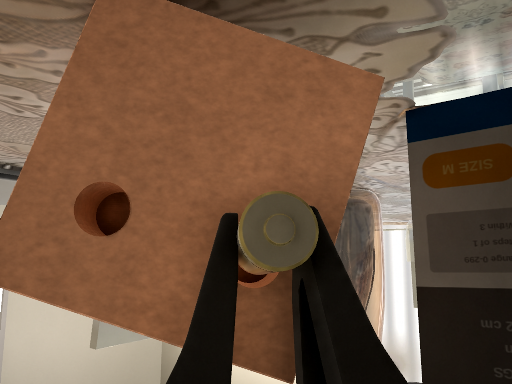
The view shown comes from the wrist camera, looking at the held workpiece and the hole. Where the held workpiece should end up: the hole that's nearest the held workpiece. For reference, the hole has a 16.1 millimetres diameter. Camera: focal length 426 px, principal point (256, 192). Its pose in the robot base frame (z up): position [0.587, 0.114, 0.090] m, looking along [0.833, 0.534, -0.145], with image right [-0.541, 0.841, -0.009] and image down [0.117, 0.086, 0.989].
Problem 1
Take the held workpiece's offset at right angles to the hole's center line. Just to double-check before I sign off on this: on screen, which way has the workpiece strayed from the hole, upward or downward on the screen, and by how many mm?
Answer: Upward, 3.0 mm
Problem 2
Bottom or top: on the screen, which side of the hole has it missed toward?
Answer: top
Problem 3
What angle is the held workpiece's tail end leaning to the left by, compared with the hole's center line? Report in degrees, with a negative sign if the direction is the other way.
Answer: 0.4
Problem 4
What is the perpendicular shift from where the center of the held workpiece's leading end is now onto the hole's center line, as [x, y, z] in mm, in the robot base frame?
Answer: [0.4, -0.7, 3.0]
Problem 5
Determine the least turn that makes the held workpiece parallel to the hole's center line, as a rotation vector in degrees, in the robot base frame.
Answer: [-2, 3, 0]
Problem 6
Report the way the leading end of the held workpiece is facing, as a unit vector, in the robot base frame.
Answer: [0.88, 0.48, 0.06]
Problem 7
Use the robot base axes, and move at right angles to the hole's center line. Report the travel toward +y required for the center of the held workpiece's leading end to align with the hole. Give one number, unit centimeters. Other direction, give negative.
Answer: -0.07
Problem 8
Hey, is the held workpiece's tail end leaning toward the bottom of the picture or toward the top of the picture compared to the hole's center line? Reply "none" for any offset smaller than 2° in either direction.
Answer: up
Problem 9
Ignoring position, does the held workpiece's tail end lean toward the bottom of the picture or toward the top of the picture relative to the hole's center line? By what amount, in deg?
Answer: up, 3.5°
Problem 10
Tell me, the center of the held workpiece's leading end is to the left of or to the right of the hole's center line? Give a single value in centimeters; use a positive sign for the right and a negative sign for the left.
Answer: 0.09
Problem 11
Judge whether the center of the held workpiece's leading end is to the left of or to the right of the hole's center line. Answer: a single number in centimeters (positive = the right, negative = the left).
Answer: 0.09
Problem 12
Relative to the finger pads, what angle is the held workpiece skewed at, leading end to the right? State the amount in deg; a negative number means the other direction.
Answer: 0.0
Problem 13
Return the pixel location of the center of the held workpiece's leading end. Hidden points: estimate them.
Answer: (258, 249)
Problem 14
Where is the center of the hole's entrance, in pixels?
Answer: (254, 260)
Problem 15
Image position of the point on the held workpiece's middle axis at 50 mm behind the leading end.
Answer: (280, 228)
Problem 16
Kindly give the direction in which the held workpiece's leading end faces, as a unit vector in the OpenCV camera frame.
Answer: [-0.07, 0.20, 0.98]
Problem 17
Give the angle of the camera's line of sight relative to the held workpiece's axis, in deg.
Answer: 6.0°
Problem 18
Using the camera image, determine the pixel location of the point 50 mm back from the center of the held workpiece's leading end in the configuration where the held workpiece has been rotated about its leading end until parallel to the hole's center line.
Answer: (282, 246)
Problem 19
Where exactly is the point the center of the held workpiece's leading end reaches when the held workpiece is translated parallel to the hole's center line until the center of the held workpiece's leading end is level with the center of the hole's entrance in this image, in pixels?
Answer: (257, 249)
